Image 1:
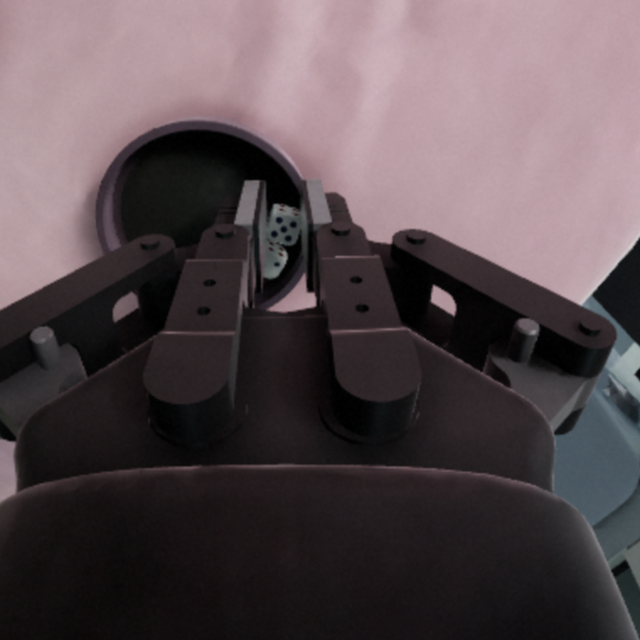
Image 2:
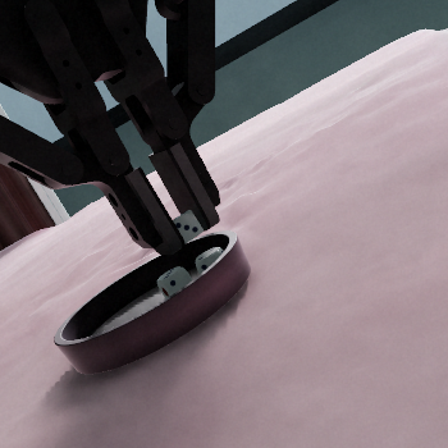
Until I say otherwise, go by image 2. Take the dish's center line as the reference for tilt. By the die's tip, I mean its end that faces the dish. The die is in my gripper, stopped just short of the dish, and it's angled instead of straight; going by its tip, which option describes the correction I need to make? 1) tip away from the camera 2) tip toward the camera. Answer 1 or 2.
1

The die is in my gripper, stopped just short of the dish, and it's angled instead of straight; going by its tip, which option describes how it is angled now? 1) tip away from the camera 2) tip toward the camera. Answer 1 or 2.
2

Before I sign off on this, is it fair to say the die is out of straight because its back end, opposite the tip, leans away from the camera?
Yes

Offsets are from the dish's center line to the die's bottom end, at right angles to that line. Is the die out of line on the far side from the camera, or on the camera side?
On the far side from the camera, 14.8 mm.

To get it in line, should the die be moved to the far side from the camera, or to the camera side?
To the camera side, 14.8 mm.

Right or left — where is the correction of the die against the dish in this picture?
Left

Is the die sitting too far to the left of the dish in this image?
No

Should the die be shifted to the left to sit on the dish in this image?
Yes
